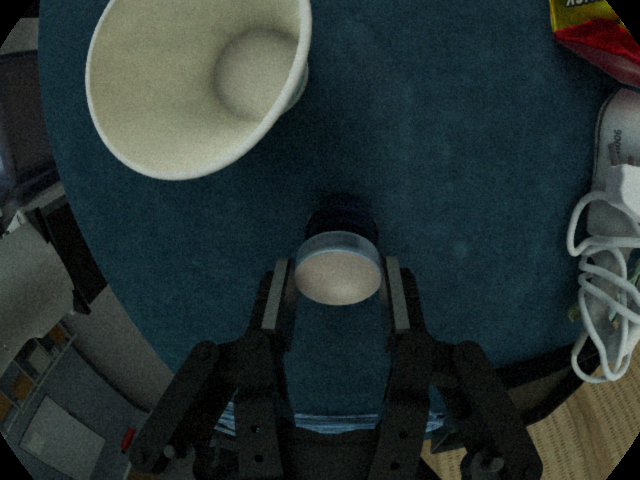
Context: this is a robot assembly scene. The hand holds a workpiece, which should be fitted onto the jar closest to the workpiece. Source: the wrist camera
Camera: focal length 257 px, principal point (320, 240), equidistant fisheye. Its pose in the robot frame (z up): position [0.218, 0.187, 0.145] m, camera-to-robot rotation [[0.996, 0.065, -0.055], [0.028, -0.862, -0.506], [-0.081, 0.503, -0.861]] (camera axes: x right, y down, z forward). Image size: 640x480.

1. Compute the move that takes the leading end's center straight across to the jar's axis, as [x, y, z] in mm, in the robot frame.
[1.5, 0.2, 0.0]
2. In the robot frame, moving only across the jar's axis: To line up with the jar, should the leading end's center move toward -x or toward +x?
+x
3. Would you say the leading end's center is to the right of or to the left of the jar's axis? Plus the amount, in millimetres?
left, 2 mm
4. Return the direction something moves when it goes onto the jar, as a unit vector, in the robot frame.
[0.00, 0.00, -1.00]
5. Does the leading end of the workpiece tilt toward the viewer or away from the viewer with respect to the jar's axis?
toward
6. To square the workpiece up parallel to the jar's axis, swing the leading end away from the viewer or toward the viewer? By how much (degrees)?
away, 12 degrees
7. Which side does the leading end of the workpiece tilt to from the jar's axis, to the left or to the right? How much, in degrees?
left, 1 degree
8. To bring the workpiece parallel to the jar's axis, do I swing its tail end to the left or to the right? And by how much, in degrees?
left, 1 degree
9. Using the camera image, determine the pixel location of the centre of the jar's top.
(341, 249)
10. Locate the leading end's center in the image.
(338, 262)
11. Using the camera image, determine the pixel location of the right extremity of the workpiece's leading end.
(379, 262)
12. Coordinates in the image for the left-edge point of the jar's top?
(306, 248)
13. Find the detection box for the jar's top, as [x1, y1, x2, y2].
[307, 218, 375, 276]
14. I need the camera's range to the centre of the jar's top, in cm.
13.4 cm
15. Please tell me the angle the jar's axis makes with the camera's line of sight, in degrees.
32 degrees
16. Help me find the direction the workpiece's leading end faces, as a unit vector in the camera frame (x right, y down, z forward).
[0.06, -0.68, 0.73]
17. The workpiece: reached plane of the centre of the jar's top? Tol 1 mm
no
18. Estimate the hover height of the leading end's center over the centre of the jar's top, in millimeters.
11 mm
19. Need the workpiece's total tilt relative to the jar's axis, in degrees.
12 degrees
